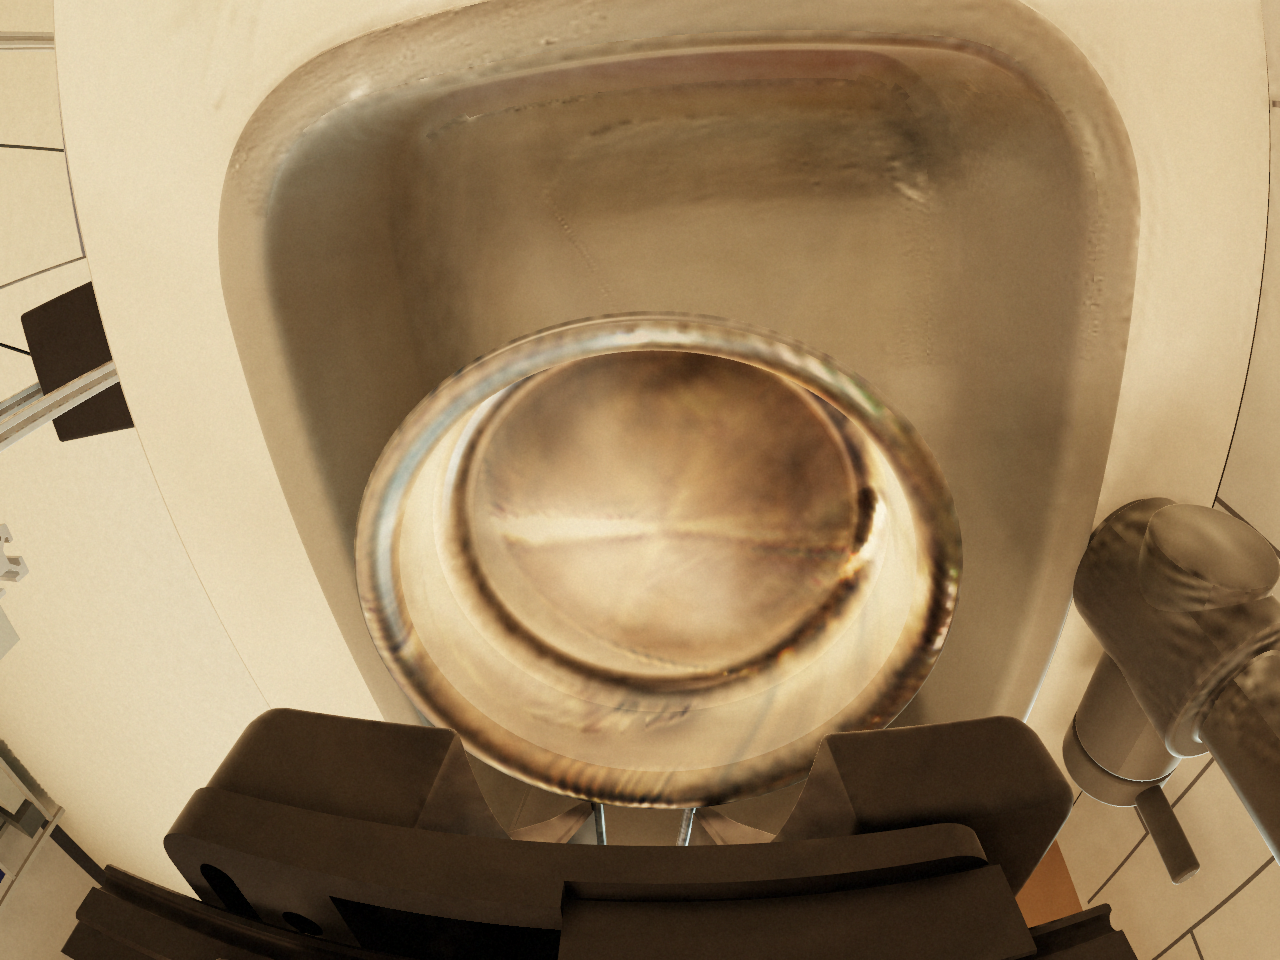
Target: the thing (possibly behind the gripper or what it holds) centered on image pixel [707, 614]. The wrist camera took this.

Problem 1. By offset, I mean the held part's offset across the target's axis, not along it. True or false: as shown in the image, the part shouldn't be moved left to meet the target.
True
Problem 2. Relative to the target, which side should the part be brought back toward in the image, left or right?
Right
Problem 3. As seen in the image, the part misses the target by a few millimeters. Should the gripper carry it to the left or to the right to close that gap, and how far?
To the right, 10 mm
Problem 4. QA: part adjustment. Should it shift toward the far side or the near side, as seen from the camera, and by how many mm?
Far side, 21 mm
